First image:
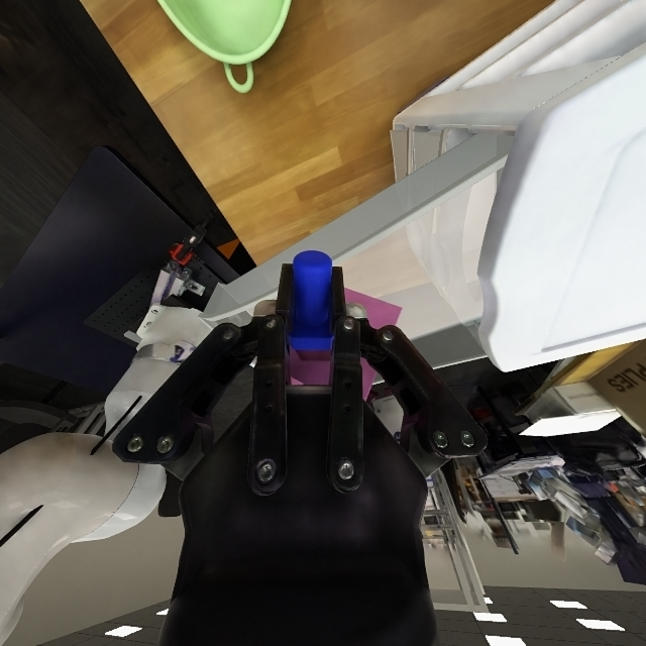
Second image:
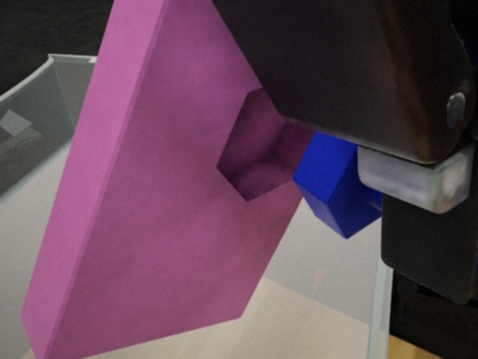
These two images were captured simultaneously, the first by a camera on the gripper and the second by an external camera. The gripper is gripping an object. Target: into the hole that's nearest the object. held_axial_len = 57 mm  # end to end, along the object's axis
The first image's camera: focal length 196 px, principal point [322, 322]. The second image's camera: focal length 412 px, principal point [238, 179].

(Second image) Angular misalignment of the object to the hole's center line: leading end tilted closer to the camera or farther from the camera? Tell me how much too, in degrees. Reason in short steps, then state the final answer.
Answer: Leading end at [353, 145]
10 mm back along its center line: [381, 161]
If it were straight, that would be at [381, 161]
The difference has a component of 0.1 px farther from the camera
At about 1.55 px/mm, that's 0.1 / 1.55 = 0.1 mm
Its back end leans asin(0.1 / 10) = 1° that way, so its leading end points closer to the camera
Final answer: Closer, 1°
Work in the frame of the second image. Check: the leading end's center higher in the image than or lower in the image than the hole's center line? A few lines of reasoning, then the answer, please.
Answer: Leading end at [353, 145], hole at [276, 140]
Gap along the axis ≈ 28.1 mm
Pushed straight in, it lands at [289, 108]
Its miss has a component of 33.9 px up in the image
Scale that way ≈ 2.96 px/mm
Offset = 33.9 / 2.96 = 11.5 mm
Final answer: Higher
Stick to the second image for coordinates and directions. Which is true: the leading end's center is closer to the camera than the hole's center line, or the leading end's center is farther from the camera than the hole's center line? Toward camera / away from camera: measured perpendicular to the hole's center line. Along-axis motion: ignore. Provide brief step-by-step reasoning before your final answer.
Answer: The second image: leading end at [353, 145], hole at [276, 140]
The first image: leading end at [311, 327], hole at [317, 340]
Let g be the gap along the axis, d the offset away from the second image's camera, and s the offset downward in the second image
s ≈ -11.4 mm
In the second image it looks 19.7 mm out along the axis: 0.79 g + 0.62 d + 0.03 s = 19.7
In the first image it looks -4.5 mm across the axis (right is positive): -0.78 d + 0.62 s = -4.5
Solving: g = 28.0 mm, d = -3.3 mm
Final answer: Closer
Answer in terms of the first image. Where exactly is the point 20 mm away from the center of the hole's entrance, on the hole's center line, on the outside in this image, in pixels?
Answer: [317, 324]
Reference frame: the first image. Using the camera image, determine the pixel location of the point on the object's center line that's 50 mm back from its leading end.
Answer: [312, 268]
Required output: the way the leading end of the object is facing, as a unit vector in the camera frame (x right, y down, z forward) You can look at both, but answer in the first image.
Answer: [-0.05, 0.71, 0.71]
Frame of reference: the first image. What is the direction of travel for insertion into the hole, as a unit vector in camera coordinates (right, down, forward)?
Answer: [-0.05, 0.70, 0.71]
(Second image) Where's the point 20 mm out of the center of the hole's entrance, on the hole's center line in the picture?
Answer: [317, 167]
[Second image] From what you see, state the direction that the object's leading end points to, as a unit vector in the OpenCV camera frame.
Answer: [-0.60, -0.50, 0.62]
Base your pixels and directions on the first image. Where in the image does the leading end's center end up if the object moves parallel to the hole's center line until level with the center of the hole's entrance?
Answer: [311, 349]
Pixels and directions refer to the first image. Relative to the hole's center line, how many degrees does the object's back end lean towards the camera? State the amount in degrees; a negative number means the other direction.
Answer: 0
